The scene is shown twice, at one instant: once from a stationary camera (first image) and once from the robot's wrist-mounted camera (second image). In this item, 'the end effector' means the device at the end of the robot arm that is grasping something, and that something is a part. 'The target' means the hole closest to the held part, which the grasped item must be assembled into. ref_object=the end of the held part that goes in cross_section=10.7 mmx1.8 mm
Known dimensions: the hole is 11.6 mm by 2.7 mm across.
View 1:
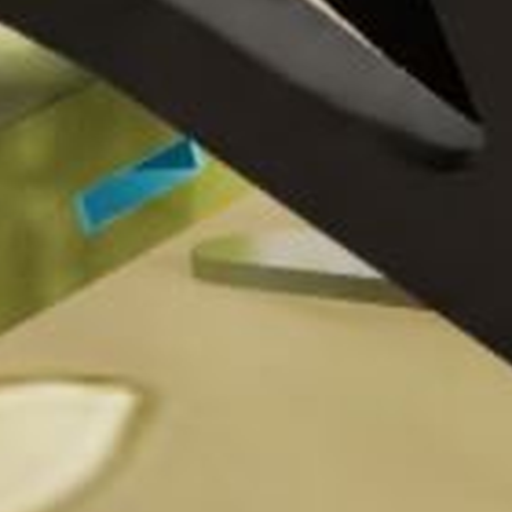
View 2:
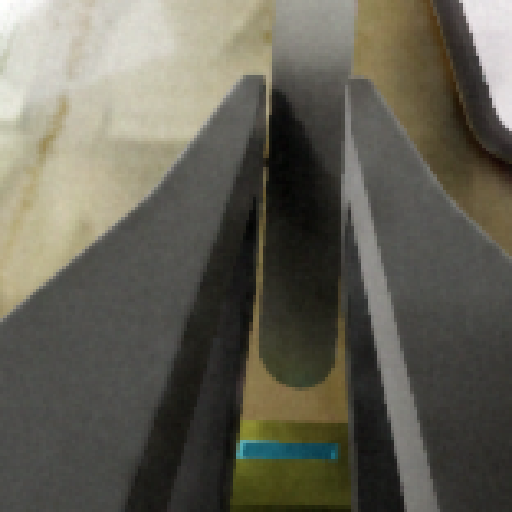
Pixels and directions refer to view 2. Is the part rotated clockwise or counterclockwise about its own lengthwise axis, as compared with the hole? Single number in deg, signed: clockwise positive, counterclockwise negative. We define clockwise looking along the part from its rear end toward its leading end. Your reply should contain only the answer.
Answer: 12

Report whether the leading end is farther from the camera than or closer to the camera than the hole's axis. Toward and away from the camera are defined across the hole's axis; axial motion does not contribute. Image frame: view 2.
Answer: farther

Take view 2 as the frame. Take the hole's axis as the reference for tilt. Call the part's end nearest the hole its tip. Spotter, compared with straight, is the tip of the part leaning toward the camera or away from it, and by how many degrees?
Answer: Toward the camera, 4°

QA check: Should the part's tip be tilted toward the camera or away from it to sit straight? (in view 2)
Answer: The tip should be tilted 4° away from the camera.

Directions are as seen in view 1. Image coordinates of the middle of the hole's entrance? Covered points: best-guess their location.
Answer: (140, 182)

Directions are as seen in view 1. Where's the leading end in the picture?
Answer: (210, 251)

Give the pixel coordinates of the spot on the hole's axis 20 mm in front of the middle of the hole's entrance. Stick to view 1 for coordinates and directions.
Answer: (368, 179)

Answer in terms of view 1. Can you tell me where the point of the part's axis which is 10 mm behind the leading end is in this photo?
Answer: (327, 264)

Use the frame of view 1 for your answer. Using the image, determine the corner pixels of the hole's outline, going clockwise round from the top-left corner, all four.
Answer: (81, 195), (188, 136), (198, 169), (91, 229)

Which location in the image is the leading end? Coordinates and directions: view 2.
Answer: (296, 384)

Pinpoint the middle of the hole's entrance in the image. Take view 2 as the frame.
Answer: (288, 450)

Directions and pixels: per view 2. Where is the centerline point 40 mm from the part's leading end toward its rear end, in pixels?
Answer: (310, 88)

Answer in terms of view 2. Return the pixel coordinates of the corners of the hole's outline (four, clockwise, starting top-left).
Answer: (244, 441), (333, 443), (333, 459), (242, 457)

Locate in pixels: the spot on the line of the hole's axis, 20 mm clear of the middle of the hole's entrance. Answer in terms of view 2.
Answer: (295, 304)

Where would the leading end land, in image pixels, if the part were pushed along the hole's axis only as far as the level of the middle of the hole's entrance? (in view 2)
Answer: (294, 420)

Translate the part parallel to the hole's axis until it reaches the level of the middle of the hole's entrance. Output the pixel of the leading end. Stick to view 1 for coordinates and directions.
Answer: (155, 250)

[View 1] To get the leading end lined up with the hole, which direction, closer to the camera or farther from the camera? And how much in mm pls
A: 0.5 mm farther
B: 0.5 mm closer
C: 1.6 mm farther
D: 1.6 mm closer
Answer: D

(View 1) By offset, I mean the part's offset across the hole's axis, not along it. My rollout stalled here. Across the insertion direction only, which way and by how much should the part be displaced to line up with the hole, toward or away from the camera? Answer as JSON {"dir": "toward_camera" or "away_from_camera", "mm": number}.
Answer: {"dir": "toward_camera", "mm": 1.6}
